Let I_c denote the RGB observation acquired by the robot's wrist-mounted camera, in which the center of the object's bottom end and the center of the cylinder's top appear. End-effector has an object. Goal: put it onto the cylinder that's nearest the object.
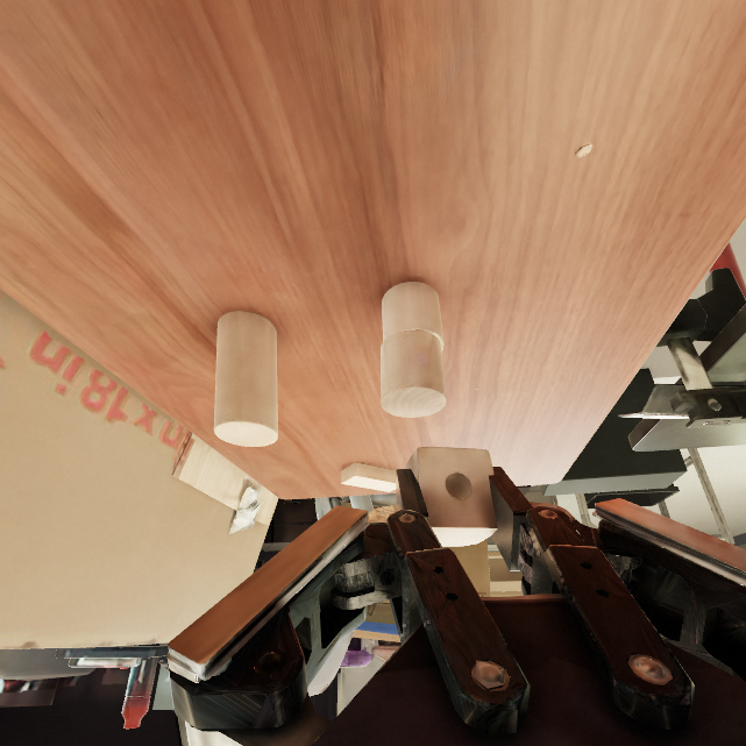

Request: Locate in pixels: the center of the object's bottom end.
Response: [441, 461]

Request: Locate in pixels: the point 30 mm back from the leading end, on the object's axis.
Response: [450, 537]

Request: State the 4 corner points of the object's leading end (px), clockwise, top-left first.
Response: [415, 445], [489, 448], [464, 475], [399, 473]

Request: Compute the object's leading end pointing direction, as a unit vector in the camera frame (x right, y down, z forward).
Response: [-0.02, -0.86, 0.51]

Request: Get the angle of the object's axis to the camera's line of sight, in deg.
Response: 67.9°

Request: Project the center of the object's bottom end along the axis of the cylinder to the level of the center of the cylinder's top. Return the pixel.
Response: [436, 401]

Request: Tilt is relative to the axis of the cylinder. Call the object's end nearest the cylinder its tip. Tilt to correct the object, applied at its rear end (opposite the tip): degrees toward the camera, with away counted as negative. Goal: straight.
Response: -2.2°

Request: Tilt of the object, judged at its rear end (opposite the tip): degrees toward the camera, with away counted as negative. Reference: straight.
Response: 2.2°

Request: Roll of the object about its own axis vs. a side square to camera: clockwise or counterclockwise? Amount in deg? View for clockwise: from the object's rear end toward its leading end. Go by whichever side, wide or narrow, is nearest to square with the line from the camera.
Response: Clockwise, 19.7°

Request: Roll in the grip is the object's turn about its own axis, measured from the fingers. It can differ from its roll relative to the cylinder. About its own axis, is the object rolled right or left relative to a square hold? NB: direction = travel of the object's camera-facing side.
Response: Right

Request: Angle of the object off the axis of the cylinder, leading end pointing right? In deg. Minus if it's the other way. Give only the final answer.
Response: -1.1

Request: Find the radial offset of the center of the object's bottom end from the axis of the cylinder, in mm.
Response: 9.9 mm
